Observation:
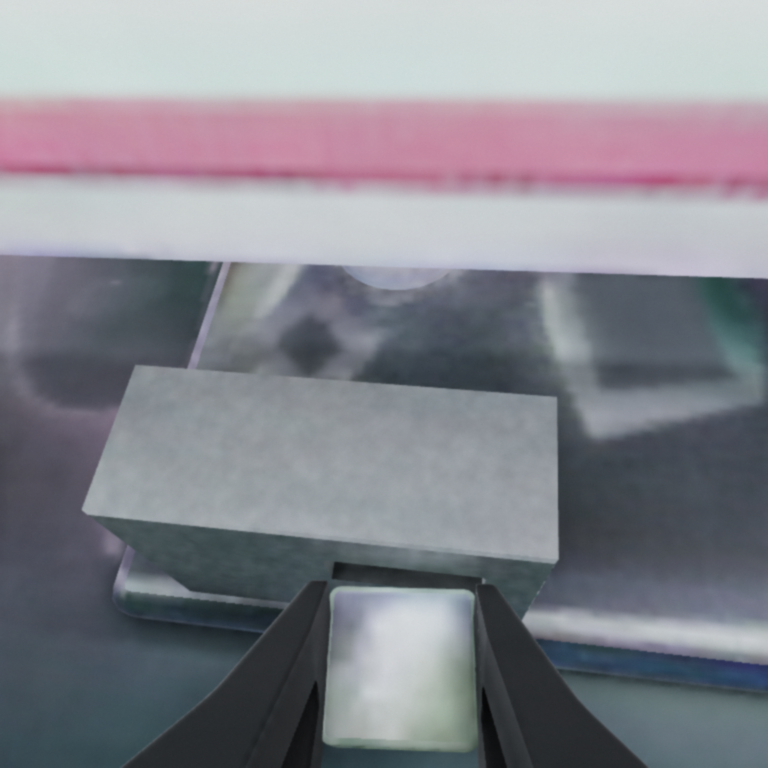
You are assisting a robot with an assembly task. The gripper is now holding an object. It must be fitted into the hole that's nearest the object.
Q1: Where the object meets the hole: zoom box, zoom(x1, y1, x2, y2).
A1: zoom(260, 458, 570, 768)
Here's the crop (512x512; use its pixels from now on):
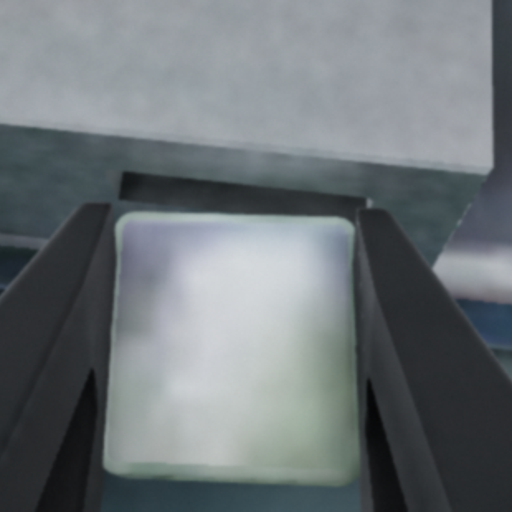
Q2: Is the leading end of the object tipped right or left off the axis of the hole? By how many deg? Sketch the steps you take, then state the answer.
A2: Leading end at (236, 222)
20 mm back along its center line: (231, 438)
If it were straight, that would be at (213, 436)
The difference has a component of 18.5 px right
At about 10.57 px/mm, that's 18.5 / 10.57 = 1.8 mm
Its back end leans asin(1.8 / 20) = 5° that way, so its leading end points left
Final answer: Left, 5 degrees
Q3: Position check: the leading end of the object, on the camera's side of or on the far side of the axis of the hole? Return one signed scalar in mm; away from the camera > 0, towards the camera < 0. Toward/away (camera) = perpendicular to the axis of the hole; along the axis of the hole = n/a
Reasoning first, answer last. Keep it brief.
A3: Leading end at (236, 222), hole at (238, 199)
Gap along the axis ≈ 3.5 mm
Pushed straight in, it lands at (239, 189)
Its miss has a component of 9.8 px towards the camera
Scale that way ≈ 2.32 px/mm
Offset = 9.8 / 2.32 = 4.2 mm
Final answer: -4.2
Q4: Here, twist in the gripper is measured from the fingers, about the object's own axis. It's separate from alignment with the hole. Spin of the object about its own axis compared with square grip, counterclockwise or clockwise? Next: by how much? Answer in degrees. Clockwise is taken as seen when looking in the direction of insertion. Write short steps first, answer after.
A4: Across its leading end, its midline runs from (120, 219) to (353, 226)
Square in the fingers, that would run from (120, 219) to (353, 226)
So it's rolled about 0°
Final answer: 0 degrees
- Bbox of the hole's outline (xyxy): [102, 168, 373, 227]
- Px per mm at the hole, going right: 9.2
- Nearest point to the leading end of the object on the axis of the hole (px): (234, 231)
